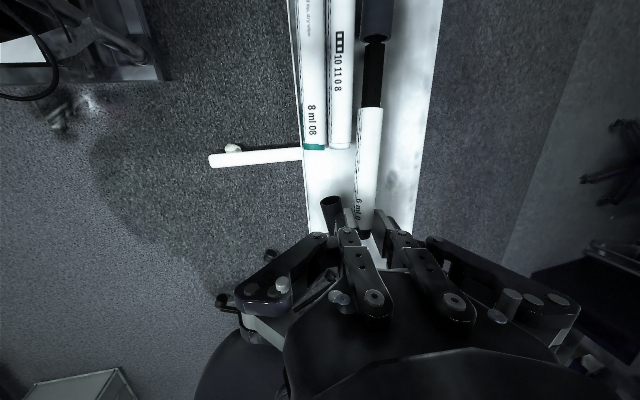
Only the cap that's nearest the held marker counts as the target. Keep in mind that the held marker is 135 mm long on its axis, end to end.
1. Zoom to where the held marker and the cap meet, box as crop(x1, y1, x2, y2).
crop(300, 0, 420, 120)
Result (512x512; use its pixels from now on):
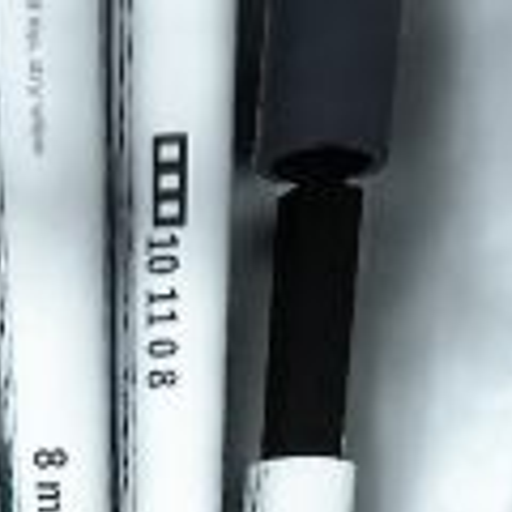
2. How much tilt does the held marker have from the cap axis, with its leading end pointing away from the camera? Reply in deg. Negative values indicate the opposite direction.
8
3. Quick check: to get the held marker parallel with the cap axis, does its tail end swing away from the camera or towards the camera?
Away
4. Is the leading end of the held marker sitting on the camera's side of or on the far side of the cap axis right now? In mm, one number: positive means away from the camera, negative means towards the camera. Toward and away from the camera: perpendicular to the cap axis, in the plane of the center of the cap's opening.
2.5
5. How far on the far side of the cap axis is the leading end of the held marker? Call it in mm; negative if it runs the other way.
2.5
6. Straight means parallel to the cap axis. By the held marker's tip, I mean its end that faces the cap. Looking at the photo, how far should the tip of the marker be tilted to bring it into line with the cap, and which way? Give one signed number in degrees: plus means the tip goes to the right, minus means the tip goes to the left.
2°
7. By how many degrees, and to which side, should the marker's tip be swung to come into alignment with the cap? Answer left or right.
2 degrees, right
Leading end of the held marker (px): [320, 201]
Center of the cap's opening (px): [320, 162]
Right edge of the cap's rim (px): [373, 159]
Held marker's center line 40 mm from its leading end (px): [299, 477]
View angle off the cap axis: 74°
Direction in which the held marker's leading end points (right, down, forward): [0.02, -0.97, -0.24]
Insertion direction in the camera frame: [0.02, -0.93, -0.38]
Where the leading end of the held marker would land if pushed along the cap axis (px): [323, 168]
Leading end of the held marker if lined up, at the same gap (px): [317, 196]
